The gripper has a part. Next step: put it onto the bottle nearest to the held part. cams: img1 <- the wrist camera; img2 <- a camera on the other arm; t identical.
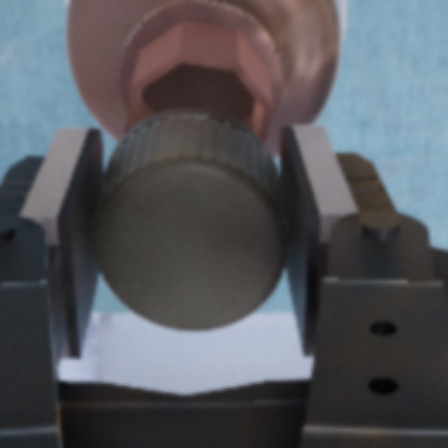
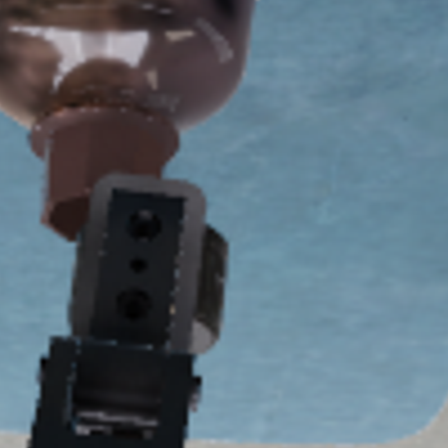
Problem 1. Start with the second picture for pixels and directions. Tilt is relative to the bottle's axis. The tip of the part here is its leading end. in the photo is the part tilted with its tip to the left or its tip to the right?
right

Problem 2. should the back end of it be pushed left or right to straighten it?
right

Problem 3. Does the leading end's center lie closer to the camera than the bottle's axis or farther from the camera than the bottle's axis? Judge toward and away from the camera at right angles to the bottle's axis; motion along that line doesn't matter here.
Farther

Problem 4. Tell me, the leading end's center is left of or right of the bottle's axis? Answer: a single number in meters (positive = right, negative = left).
0.0107
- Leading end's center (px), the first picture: x=192, y=194
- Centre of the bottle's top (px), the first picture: x=197, y=123
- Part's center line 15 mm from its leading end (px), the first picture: x=191, y=237
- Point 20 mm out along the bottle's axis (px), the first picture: x=195, y=181
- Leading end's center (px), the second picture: x=152, y=245
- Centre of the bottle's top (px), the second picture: x=100, y=219
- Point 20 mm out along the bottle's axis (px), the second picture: x=96, y=310
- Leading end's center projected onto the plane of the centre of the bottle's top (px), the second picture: x=153, y=223
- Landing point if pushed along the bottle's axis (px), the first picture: x=193, y=180
